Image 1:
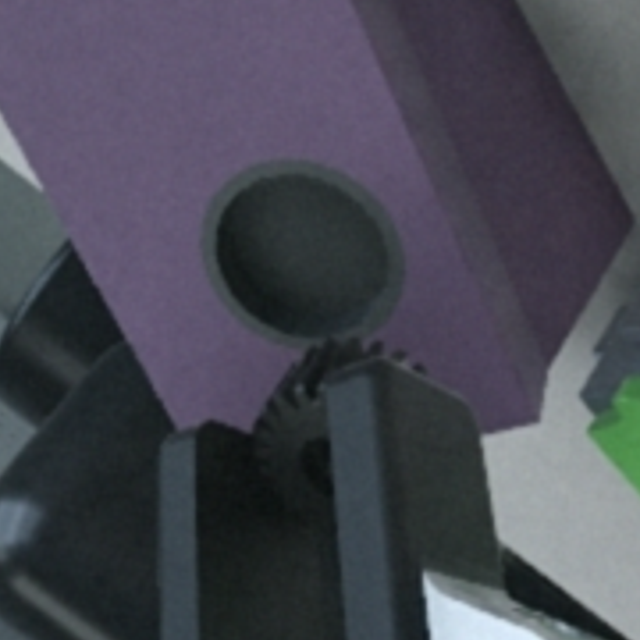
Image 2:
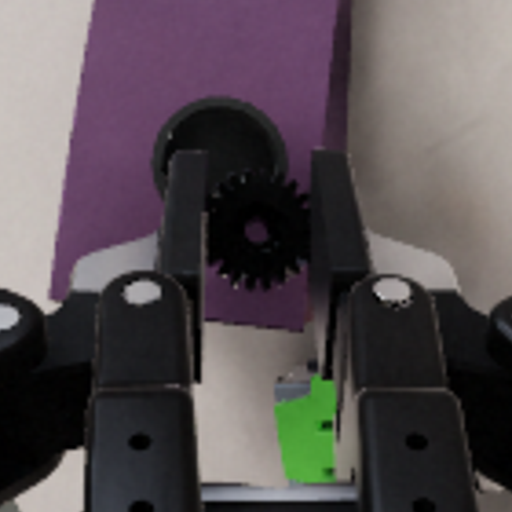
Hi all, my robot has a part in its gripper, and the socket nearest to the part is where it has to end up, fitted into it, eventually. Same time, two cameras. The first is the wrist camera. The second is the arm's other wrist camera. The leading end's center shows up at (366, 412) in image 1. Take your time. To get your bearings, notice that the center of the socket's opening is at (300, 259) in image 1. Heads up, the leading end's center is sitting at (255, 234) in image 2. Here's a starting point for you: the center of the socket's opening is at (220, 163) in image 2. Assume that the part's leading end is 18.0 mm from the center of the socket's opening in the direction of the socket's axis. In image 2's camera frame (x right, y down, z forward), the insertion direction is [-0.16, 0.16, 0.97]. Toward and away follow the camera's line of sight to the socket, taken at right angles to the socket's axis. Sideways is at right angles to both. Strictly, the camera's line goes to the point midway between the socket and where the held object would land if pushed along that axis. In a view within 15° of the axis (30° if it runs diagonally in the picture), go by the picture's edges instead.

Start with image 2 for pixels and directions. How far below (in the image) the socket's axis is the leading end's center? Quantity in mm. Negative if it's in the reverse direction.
16.1

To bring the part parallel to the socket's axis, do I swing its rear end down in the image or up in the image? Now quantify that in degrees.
down, 2°

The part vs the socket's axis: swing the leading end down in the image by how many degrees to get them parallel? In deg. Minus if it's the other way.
-2
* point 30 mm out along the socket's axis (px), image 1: (223, 375)
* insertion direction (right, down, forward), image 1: [0.29, -0.44, 0.85]
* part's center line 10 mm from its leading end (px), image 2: (257, 228)
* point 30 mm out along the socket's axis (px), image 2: (227, 139)
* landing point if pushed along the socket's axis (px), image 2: (248, 240)
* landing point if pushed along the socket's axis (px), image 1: (397, 339)
